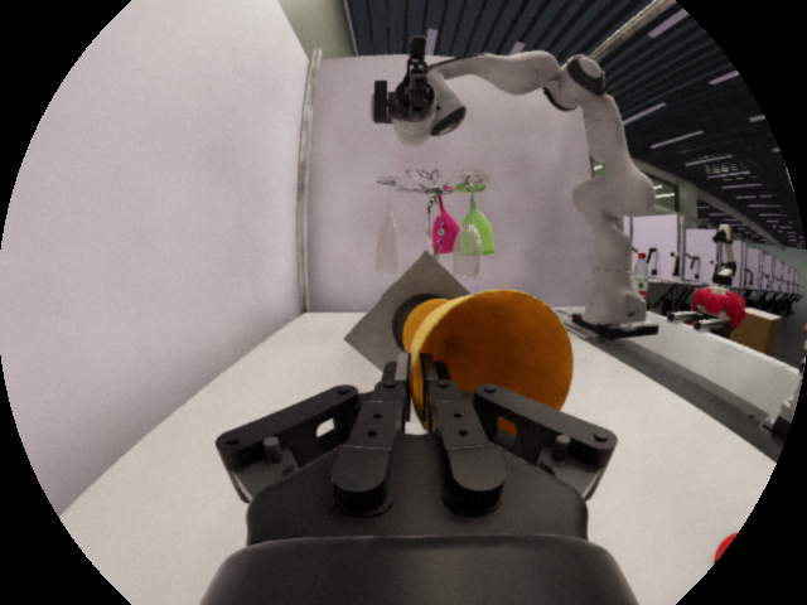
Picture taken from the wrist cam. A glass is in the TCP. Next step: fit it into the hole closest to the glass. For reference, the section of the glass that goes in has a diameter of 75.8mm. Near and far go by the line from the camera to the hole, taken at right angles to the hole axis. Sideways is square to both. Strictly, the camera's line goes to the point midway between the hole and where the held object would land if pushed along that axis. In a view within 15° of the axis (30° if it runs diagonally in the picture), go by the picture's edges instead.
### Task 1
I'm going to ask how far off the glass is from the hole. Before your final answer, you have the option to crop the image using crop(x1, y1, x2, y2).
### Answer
crop(300, 220, 580, 500)
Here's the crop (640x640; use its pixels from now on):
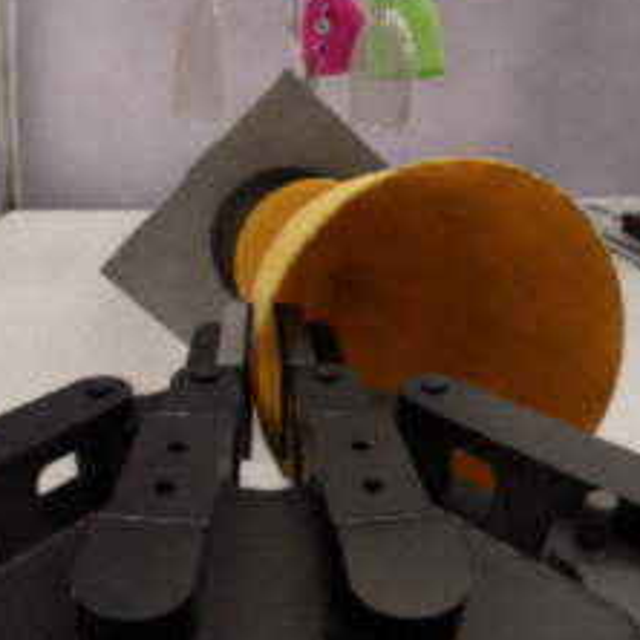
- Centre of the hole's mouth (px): (286, 244)
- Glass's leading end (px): (318, 263)

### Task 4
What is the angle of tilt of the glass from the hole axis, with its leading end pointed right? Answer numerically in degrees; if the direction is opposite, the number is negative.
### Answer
-5.1

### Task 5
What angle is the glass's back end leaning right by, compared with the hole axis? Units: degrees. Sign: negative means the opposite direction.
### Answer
5.1

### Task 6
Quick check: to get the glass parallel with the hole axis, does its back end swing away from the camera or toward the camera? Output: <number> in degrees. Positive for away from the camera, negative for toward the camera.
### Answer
9.1
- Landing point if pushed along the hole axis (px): (309, 245)
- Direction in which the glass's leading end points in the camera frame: [-0.05, -0.01, 1.00]

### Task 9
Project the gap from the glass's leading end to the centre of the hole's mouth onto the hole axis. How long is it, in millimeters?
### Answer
Hard to tell from this far: probably 8 to 41 mm. A closer look would settle it.

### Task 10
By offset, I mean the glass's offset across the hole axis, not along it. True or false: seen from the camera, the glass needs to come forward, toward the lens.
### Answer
True
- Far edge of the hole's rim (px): (317, 308)
